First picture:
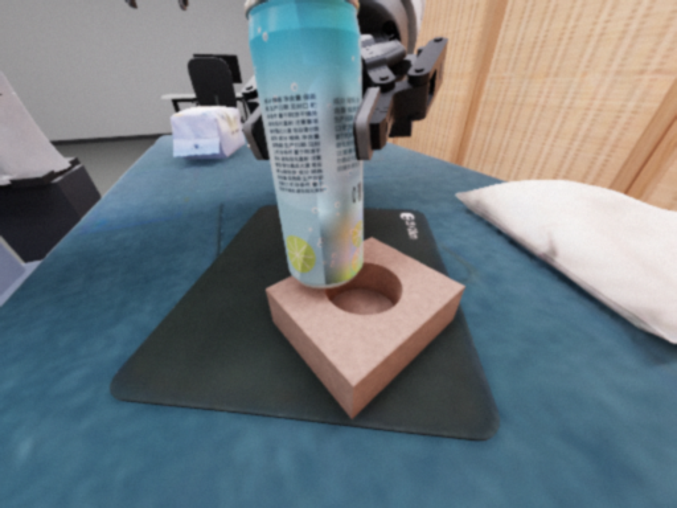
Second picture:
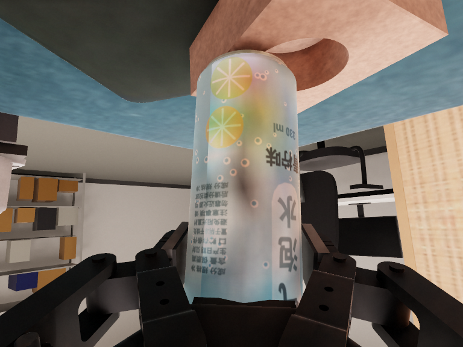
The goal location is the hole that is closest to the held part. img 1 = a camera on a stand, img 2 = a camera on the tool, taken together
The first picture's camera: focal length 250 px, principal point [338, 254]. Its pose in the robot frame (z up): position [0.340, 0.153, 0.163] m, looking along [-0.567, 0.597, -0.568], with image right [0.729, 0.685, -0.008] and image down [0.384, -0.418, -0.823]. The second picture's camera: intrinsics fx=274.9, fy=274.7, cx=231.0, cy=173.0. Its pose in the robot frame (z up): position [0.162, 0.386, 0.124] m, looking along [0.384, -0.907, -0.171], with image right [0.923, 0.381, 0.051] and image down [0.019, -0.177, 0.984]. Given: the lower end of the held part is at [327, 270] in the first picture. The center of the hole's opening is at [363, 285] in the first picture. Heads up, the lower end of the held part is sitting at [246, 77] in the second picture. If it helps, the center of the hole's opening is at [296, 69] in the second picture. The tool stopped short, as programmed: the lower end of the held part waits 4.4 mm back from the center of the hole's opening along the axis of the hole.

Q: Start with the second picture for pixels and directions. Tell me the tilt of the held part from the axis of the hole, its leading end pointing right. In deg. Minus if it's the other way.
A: 4
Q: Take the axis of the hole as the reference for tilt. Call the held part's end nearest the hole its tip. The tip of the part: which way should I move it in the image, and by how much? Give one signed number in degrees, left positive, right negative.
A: 4°
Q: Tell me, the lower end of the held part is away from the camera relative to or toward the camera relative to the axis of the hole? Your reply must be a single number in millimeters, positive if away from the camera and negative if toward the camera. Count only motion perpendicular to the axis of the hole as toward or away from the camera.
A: -8
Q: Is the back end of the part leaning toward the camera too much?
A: Yes
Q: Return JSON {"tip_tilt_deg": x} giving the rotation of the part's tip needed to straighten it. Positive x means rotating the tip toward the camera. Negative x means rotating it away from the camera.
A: {"tip_tilt_deg": 4}
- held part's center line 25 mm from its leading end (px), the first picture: [324, 240]
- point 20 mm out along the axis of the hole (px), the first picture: [364, 263]
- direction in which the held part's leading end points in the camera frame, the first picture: [0.06, 0.87, 0.49]
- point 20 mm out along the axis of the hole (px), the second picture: [299, 101]
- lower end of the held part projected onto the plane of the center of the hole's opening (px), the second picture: [245, 69]
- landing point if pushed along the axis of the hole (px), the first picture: [327, 274]
